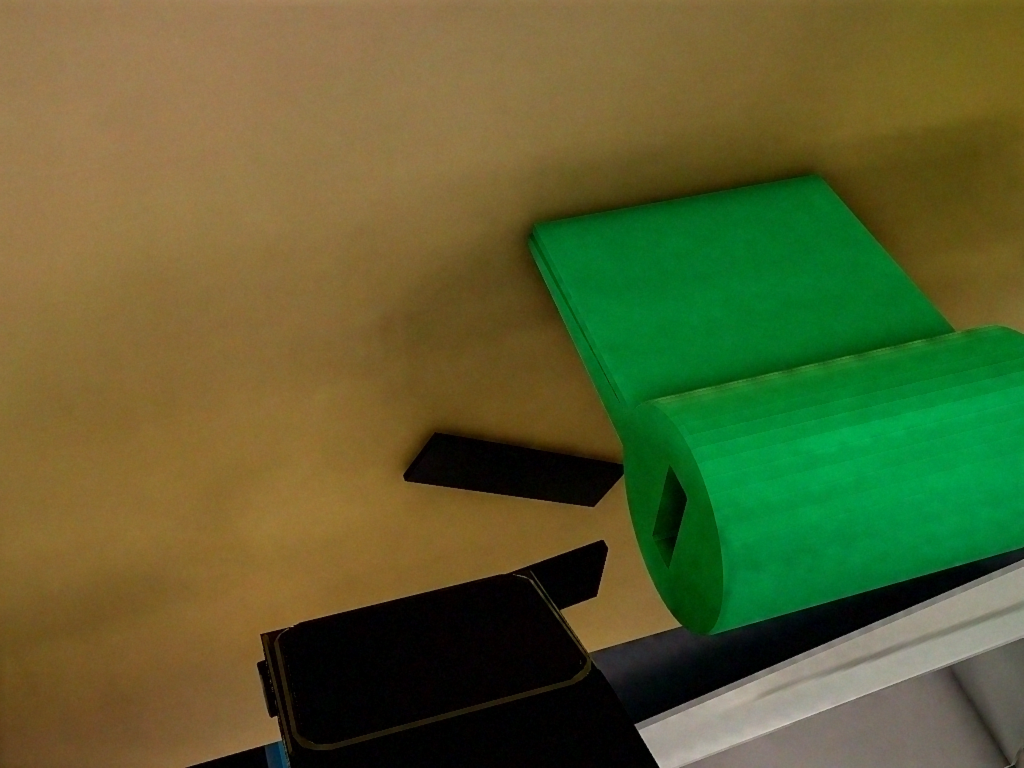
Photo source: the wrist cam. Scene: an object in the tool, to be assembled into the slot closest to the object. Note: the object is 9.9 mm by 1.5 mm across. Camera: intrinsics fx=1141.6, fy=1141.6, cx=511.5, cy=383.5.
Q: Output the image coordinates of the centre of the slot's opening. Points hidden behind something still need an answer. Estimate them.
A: (668, 518)
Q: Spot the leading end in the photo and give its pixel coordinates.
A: (600, 568)
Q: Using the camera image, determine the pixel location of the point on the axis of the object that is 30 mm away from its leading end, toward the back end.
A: (339, 663)
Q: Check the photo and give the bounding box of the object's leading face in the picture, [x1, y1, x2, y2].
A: [591, 538, 609, 596]
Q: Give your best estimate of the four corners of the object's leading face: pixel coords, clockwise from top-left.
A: (602, 538), (609, 549), (597, 596), (591, 585)
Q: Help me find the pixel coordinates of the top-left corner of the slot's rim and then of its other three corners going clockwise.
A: (669, 463), (687, 497), (668, 570), (652, 536)
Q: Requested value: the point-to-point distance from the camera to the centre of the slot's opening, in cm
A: 11.9 cm
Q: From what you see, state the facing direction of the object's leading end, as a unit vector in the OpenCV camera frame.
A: [0.91, -0.27, 0.31]
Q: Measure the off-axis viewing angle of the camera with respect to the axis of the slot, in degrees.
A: 70.0 deg
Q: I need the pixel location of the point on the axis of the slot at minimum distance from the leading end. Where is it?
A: (619, 530)
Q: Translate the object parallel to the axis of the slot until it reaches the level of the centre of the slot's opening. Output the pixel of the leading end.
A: (646, 556)
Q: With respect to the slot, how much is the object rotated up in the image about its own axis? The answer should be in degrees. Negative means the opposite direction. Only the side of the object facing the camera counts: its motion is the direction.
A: -2.2
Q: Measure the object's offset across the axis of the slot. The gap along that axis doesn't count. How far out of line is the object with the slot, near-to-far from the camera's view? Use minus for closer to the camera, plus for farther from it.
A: +10.4 mm
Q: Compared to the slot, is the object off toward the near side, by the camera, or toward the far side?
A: Toward the far side, 10.4 mm.
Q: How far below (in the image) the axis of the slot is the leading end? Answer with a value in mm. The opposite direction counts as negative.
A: 3.3
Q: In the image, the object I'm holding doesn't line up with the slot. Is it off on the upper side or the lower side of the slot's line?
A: lower
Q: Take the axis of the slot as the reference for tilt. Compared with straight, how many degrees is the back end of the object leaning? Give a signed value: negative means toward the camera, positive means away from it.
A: -3.4°
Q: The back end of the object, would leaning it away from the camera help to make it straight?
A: Yes
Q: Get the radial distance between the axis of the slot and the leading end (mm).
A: 10.9 mm
